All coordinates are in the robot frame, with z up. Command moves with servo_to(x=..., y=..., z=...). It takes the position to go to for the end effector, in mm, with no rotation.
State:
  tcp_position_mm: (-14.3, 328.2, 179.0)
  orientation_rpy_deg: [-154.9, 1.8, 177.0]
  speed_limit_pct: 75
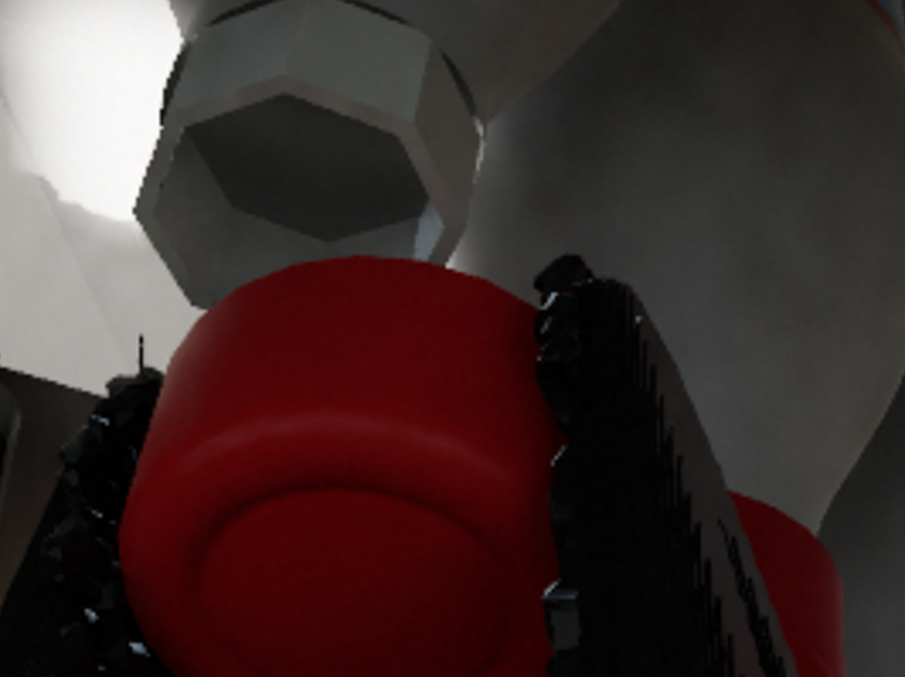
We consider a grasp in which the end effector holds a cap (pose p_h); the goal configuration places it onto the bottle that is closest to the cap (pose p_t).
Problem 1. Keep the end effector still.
servo_to(x=-14.3, y=328.2, z=179.0)
